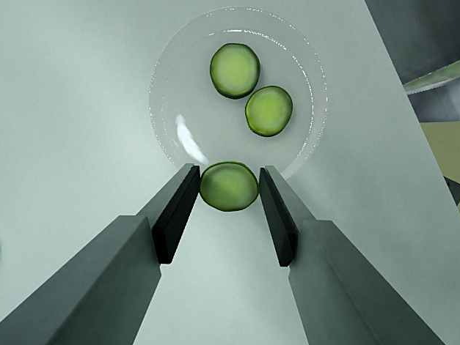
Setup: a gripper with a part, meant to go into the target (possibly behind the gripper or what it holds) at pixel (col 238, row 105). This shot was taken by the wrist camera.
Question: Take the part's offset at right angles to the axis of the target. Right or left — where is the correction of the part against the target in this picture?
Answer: Right

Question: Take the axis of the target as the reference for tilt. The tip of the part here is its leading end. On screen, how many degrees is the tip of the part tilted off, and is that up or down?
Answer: 23°, up

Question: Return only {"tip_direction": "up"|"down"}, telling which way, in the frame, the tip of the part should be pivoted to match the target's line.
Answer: {"tip_direction": "down"}

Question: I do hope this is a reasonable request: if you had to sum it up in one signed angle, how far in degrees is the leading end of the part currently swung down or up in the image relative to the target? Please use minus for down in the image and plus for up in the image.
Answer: +23°

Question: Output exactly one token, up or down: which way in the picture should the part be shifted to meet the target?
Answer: up
